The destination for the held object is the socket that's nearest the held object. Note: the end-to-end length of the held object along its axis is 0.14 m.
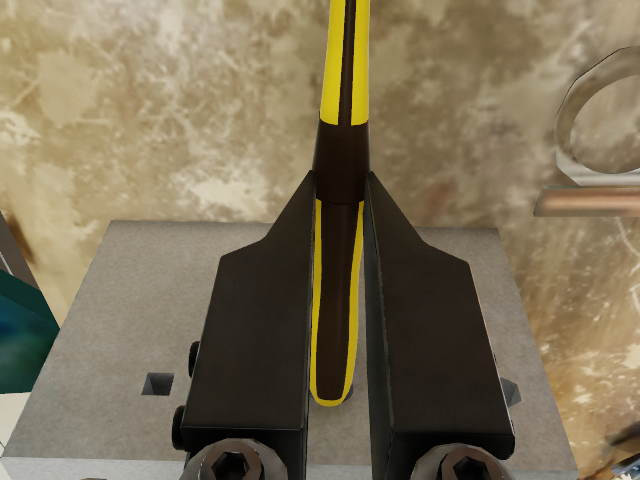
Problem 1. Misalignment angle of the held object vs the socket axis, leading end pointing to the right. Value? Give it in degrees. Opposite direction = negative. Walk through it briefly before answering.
Leading end at [328, 402]
50 mm back along its center line: [336, 250]
If it were straight, that would be at [334, 253]
The difference has a component of 2.6 px to the right
At about 4.97 px/mm, that's 2.6 / 4.97 = 0.5 mm
Its back end leans asin(0.5 / 50) = 1° that way, so its leading end points to the left
=> -1

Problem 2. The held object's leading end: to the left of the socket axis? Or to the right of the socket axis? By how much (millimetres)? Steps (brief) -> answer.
Leading end at [328, 402], socket at [330, 387]
Gap along the axis ≈ 0.9 mm
Pushed straight in, it lands at [328, 404]
Its miss has a component of 0.7 px to the left
Scale that way ≈ 3.88 px/mm
Offset = 0.7 / 3.88 = 0.2 mm
=> left, 0.2 mm

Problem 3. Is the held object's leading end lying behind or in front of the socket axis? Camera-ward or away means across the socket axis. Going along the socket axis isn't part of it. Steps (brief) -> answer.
Leading end at [328, 402], socket at [330, 387]
Gap along the axis ≈ 0.9 mm
Pushed straight in, it lands at [328, 404]
Its miss has a component of 16.5 px toward the viewer
Scale that way ≈ 3.25 px/mm
Offset = 16.5 / 3.25 = 5.1 mm
=> in front

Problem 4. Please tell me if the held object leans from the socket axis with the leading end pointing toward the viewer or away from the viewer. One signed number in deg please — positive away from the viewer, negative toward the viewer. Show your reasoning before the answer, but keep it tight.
If it were straight, the held object would be seen about 35° from end-on
It's seen about 36° from end-on
Its back end leans 36 - 35 = 1° away from the viewer, so its leading end points toward the viewer
=> -1

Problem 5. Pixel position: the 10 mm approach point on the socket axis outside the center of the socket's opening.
[330, 363]

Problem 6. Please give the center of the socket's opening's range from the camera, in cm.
16.2 cm
